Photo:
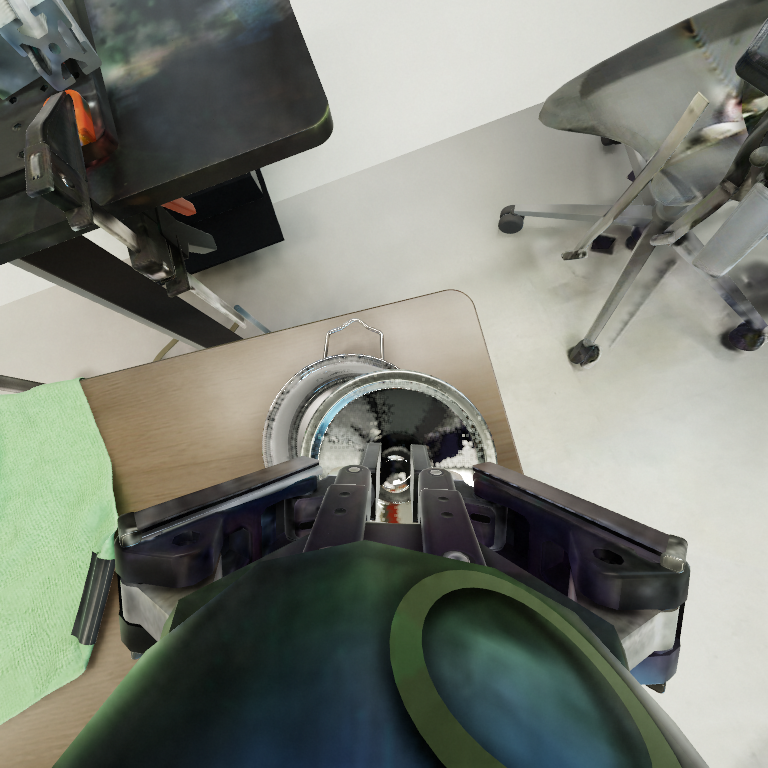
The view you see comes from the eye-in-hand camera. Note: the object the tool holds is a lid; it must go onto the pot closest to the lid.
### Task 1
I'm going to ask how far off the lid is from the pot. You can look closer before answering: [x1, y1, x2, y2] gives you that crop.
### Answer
[150, 270, 580, 700]
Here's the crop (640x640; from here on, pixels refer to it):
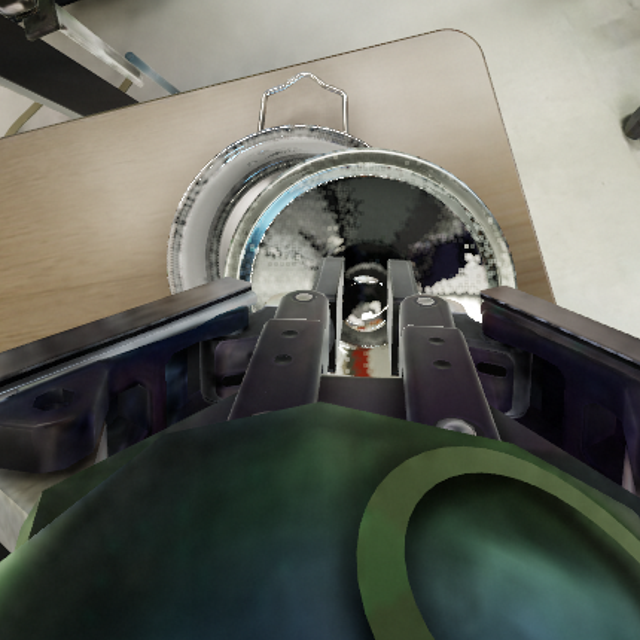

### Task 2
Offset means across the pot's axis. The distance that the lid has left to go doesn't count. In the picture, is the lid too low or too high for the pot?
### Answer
It's too low in the picture.

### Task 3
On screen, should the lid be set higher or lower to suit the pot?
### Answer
higher

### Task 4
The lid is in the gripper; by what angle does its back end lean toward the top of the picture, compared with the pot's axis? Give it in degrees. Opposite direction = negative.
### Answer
-16.1

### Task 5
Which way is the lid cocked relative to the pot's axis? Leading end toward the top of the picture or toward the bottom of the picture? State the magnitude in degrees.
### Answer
up, 16.1°

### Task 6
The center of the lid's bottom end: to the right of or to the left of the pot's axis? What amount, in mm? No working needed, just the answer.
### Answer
right, 27.4 mm

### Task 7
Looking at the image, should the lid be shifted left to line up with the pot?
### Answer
Yes

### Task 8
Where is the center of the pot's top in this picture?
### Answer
[295, 252]

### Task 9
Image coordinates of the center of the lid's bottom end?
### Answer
[366, 292]

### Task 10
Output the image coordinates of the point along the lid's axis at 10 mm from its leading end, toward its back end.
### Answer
[365, 302]

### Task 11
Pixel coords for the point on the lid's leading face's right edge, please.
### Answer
[493, 293]

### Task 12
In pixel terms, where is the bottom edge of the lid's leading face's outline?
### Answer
[369, 409]

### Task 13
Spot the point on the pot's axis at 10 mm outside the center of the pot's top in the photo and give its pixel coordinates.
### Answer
[290, 252]

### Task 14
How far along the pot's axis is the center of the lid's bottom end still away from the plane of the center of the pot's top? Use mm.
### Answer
Hard to tell when looking along the axis: roughly 0 to 16 mm. A side view would settle it.

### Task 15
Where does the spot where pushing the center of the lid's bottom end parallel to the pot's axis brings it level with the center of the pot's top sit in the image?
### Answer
[368, 290]
